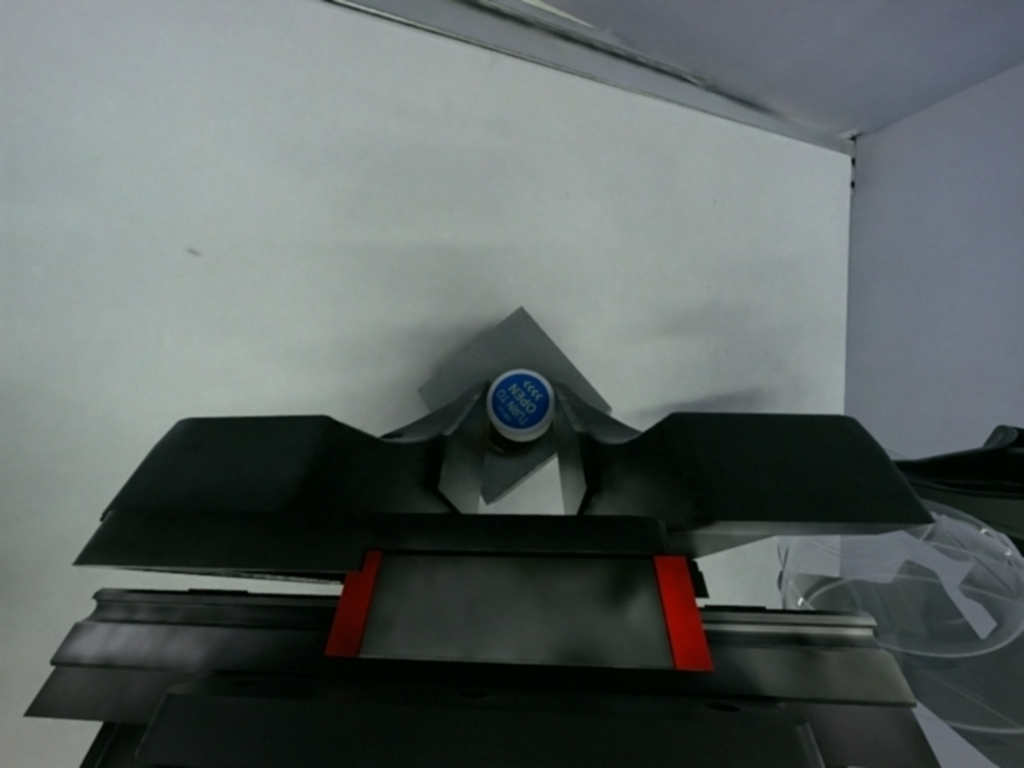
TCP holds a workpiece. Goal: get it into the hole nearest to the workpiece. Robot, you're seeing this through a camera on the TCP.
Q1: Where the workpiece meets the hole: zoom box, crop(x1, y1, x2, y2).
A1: crop(430, 330, 610, 510)
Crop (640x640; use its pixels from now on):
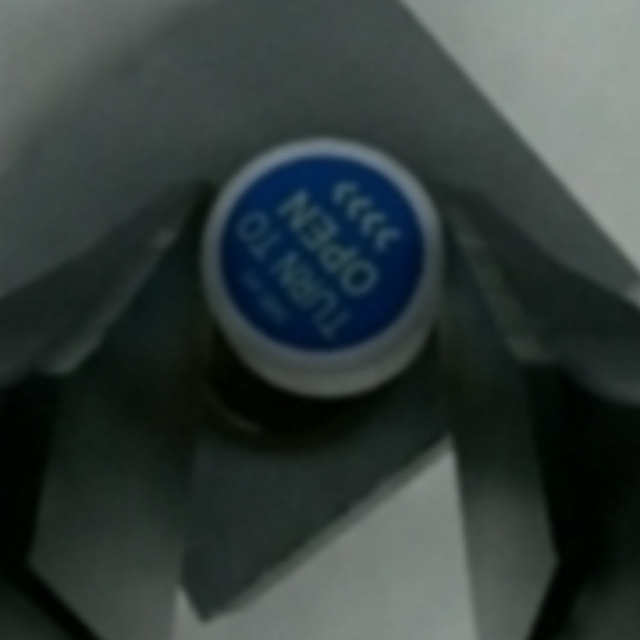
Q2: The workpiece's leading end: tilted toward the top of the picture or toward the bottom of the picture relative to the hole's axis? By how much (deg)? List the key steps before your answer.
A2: Leading end at [327, 283]
10 mm back along its center line: [323, 263]
If it were straight, that would be at [309, 269]
The difference has a component of 6.0 px toward the top of the picture
At about 7.84 px/mm, that's 6.0 / 7.84 = 0.8 mm
Its back end leans asin(0.8 / 10) = 5° that way, so its leading end points toward the bottom of the picture
Answer: down, 5°
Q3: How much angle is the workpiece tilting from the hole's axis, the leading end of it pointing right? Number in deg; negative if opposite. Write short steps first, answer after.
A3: Leading end at [327, 283]
10 mm back along its center line: [323, 263]
If it were straight, that would be at [309, 269]
The difference has a component of 14.3 px right
At about 7.75 px/mm, that's 14.3 / 7.75 = 1.8 mm
Its back end leans asin(1.8 / 10) = 10° that way, so its leading end points left
Answer: -10
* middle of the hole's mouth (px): [280, 320]
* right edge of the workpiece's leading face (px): [440, 283]
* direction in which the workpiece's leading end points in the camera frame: [0.07, 0.33, 0.94]
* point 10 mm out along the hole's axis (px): [262, 310]
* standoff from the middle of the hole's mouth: 18.6 mm
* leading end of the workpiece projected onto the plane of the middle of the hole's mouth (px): [355, 304]
